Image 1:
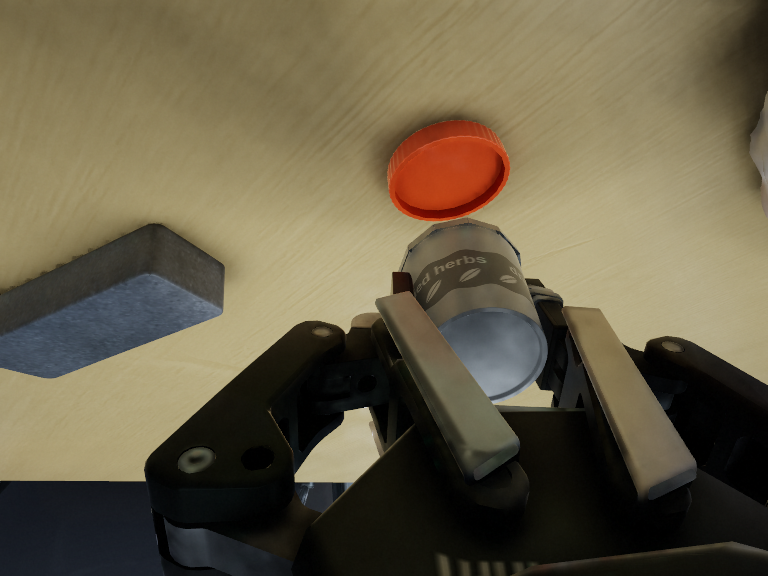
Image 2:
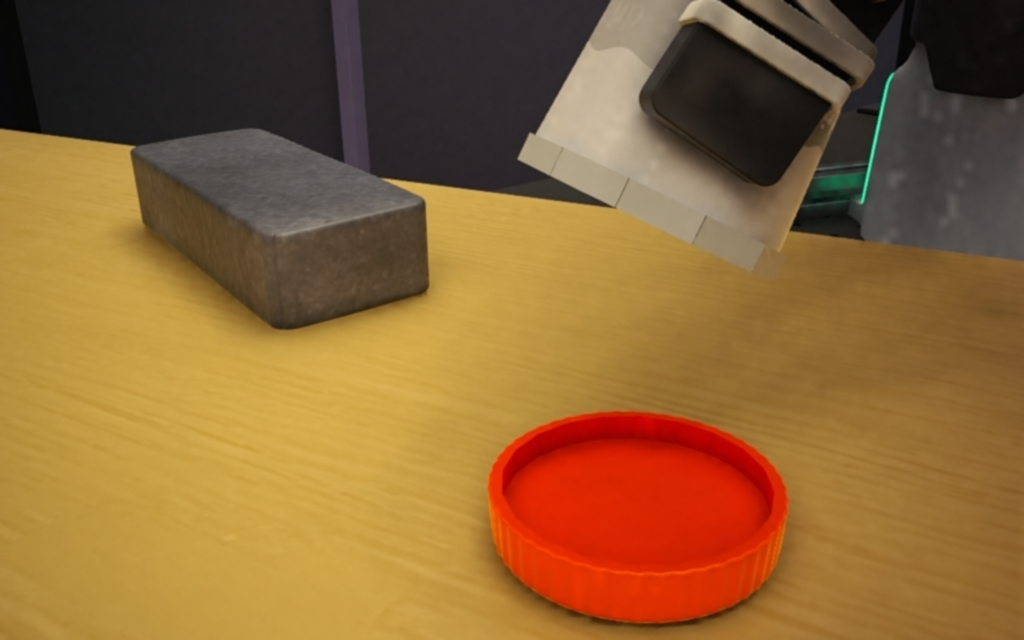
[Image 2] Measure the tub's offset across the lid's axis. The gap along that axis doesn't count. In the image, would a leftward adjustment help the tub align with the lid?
No
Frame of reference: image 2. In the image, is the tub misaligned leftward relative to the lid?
Yes
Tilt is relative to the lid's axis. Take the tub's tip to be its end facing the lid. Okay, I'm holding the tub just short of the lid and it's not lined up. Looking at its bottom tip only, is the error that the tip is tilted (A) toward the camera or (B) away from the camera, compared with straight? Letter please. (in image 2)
A
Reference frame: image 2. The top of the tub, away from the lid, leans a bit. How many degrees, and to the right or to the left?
24.1° to the right
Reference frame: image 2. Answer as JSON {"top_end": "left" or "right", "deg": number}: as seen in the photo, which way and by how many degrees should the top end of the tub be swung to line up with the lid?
{"top_end": "left", "deg": 24.1}
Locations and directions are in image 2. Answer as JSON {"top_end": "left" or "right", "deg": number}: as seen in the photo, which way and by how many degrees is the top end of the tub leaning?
{"top_end": "right", "deg": 24.1}
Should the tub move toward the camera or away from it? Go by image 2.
toward
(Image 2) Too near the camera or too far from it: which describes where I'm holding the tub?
Too far from it.
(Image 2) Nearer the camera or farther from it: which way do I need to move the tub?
Nearer the camera.
